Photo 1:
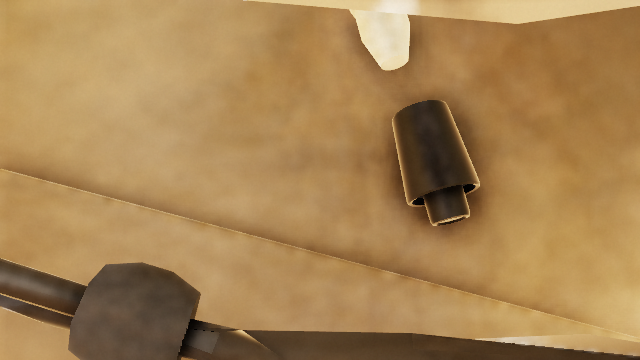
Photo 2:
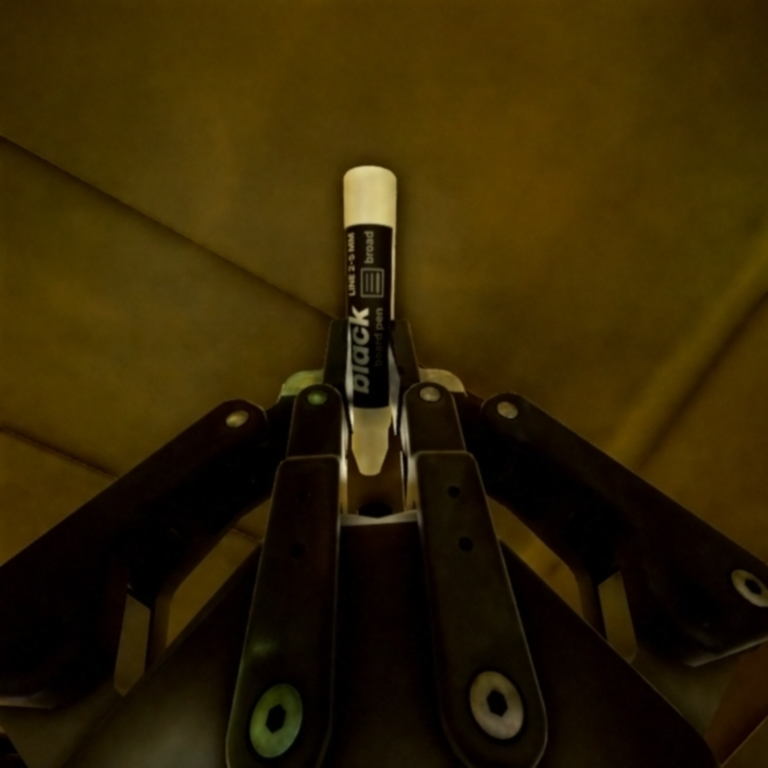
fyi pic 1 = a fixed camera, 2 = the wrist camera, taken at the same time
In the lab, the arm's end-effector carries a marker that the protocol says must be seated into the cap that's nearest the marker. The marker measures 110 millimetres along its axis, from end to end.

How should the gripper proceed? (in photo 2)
Move the marker 2.4 mm right and 1.8 mm towards the camera. Then slide it straight in.
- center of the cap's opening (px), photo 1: (419, 113)
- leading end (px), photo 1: (394, 62)
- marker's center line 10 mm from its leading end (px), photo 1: (385, 32)
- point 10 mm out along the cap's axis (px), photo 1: (409, 80)
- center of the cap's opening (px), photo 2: (375, 512)
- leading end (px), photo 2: (369, 470)
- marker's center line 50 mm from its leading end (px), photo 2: (369, 348)
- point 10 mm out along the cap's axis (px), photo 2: (375, 489)
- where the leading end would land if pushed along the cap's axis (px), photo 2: (369, 509)
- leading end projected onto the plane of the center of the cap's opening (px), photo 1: (410, 118)
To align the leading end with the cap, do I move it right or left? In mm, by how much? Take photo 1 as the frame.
right, 2.6 mm
